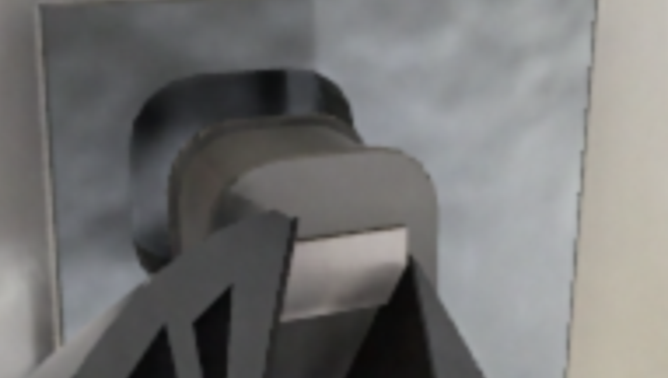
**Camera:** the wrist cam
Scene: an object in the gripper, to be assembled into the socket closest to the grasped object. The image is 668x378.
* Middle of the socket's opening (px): (246, 182)
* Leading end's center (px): (272, 219)
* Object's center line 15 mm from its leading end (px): (313, 257)
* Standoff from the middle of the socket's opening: 10.4 mm
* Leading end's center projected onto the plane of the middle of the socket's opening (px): (251, 192)
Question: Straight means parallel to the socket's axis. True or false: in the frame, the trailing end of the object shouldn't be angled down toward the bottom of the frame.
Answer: False
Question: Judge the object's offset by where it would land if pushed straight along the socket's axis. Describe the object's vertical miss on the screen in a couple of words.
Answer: Too far down
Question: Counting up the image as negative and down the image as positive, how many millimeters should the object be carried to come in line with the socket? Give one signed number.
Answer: -1.4 mm
